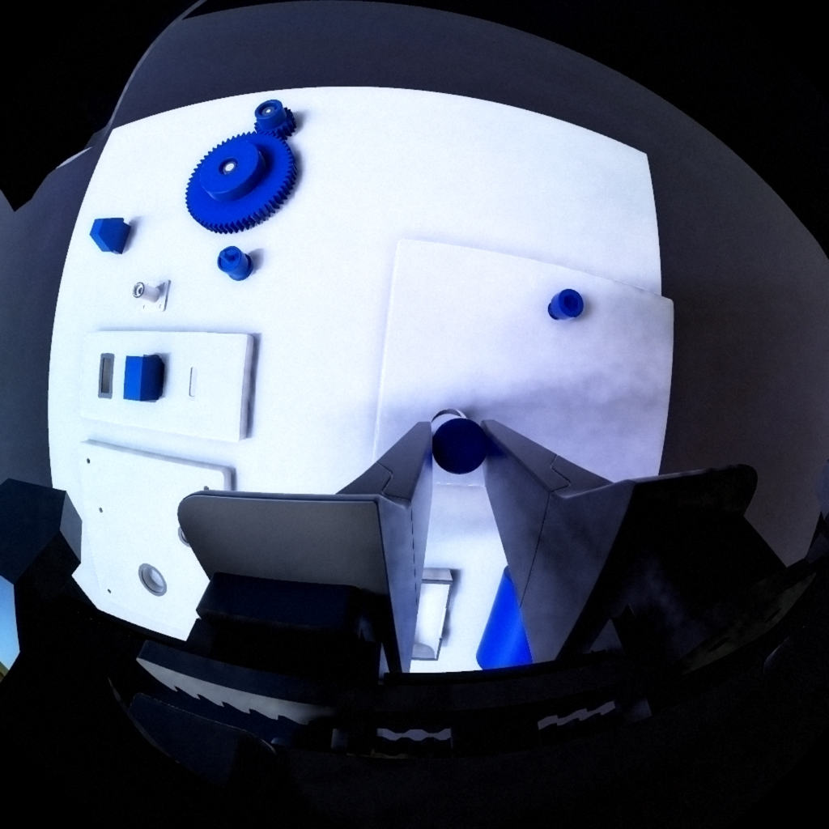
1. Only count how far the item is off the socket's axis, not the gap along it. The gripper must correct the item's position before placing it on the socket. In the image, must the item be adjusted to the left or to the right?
To the right
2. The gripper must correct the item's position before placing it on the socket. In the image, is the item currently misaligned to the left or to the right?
To the left
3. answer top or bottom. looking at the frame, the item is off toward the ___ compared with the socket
bottom
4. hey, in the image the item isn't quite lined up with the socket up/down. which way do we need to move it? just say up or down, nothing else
up
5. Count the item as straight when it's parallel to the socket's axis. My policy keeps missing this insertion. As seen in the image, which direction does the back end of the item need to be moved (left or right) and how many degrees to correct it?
Right, 4.3 degrees
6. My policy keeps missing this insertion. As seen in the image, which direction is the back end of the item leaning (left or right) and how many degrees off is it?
Left, 4.3 degrees
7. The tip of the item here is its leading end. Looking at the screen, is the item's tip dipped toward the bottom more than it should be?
Yes
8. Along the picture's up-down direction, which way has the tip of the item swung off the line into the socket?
Downward
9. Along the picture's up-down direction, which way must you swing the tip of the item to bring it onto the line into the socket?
Upward
